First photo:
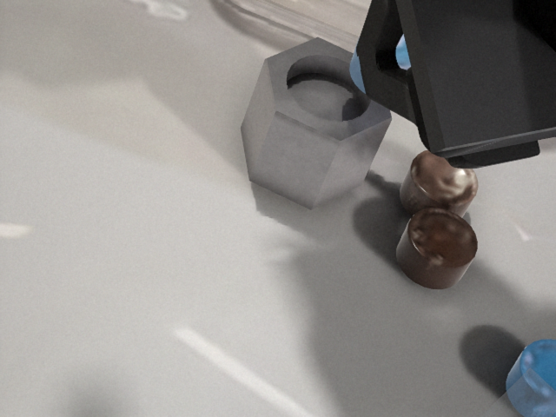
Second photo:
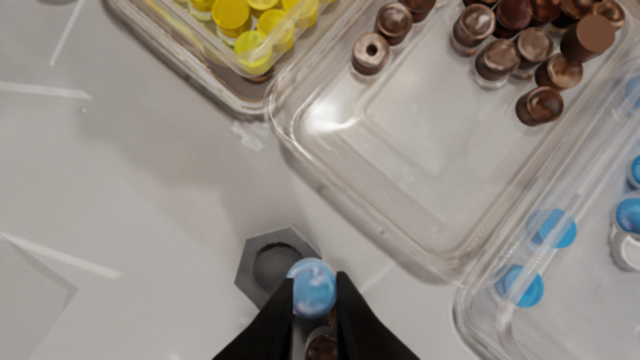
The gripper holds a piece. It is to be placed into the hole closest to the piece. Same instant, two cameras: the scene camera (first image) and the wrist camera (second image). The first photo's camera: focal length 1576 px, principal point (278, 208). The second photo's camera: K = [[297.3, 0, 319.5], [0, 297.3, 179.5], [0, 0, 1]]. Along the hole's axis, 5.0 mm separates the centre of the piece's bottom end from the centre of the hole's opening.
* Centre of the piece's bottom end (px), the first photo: (383, 77)
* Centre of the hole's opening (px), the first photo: (329, 87)
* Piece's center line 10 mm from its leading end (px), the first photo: (394, 51)
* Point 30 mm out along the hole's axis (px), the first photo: (361, 7)
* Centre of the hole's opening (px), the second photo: (278, 271)

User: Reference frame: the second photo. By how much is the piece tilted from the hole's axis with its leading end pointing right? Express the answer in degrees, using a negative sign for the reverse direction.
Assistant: 1
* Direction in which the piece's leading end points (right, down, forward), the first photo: [-0.23, 0.61, 0.76]

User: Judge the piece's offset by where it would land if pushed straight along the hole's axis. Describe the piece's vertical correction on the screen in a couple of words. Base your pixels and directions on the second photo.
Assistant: Move it up

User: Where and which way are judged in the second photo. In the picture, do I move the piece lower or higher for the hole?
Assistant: Move it higher in the picture.
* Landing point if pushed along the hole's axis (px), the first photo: (378, 89)
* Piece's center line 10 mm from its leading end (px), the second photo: (310, 289)
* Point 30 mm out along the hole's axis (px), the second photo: (266, 292)
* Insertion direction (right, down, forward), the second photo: [-0.02, 0.09, 1.00]
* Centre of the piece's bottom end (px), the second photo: (311, 282)
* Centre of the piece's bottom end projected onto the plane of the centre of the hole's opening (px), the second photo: (311, 279)

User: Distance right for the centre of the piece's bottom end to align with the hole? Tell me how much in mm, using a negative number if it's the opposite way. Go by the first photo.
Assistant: -12.2

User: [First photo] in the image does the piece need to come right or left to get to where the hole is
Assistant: left
